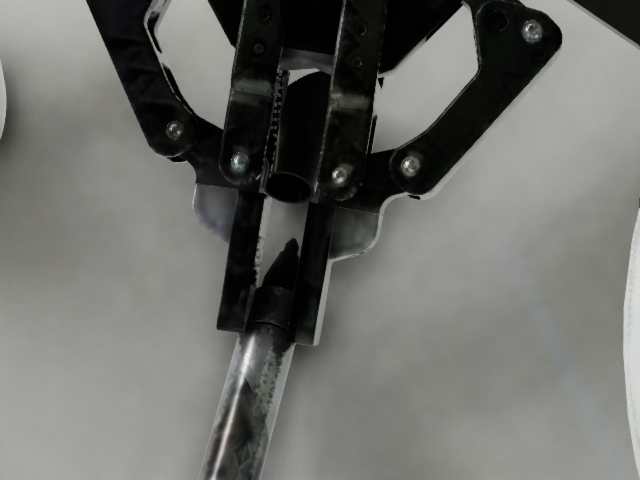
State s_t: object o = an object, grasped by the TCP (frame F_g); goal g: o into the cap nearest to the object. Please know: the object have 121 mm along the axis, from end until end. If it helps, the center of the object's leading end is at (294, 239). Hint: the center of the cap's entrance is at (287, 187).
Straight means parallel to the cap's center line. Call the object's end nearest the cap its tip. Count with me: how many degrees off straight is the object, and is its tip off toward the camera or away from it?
8 degrees, away from the camera.
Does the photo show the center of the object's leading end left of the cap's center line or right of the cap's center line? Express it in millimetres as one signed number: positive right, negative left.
5.2
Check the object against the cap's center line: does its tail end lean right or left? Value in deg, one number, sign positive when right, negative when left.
-1
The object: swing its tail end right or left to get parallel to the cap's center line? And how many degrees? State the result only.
1 deg right
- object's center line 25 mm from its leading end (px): (275, 307)
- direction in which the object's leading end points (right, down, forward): [0.19, -0.74, 0.64]
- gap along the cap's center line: 16.6 mm
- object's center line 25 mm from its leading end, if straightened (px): (275, 314)
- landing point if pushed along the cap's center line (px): (305, 190)
